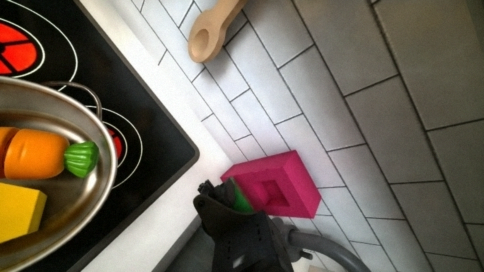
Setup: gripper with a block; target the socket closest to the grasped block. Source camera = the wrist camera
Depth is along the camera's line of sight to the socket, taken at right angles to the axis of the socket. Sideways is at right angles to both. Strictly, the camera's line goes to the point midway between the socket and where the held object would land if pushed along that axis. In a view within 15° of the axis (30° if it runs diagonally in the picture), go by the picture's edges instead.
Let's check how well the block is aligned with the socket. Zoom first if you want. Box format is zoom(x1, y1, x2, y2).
zoom(200, 120, 310, 230)
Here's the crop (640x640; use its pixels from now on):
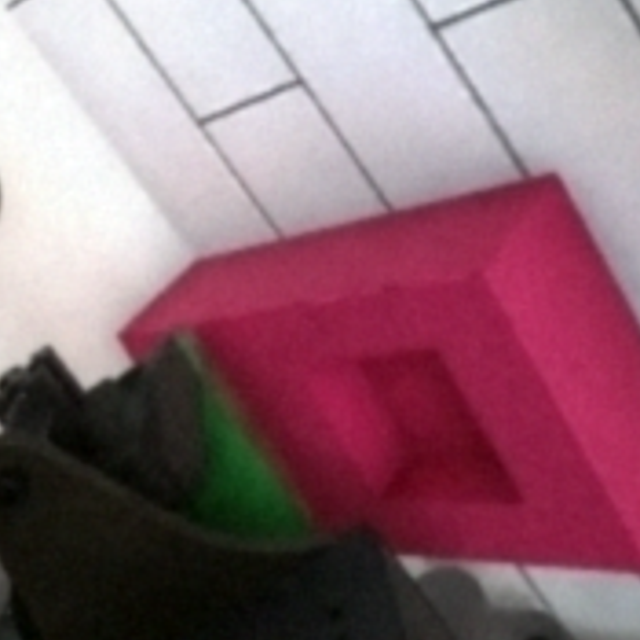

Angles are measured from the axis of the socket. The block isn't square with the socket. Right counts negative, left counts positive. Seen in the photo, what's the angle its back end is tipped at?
14°

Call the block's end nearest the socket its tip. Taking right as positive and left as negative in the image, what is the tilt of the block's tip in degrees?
14°

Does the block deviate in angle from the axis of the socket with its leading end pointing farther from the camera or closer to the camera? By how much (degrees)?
closer, 35°

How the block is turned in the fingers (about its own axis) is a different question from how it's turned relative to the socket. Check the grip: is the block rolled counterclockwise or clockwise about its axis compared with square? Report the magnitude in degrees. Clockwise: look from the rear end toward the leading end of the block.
0°

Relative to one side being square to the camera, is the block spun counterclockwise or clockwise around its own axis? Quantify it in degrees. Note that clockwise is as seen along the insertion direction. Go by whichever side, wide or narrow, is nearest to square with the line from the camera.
clockwise, 25°

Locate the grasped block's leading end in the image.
[250, 426]

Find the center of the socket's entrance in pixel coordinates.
[404, 429]

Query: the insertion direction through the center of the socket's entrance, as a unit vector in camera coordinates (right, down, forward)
[0.57, -0.45, 0.69]

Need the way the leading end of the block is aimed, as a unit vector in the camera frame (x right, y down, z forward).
[0.80, -0.59, 0.10]

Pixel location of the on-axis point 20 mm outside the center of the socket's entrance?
[356, 500]

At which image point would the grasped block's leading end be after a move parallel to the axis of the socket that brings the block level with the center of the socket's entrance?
[310, 354]

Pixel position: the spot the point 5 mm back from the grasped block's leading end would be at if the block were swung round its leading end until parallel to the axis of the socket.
[236, 443]

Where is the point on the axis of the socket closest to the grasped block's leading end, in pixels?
[349, 510]
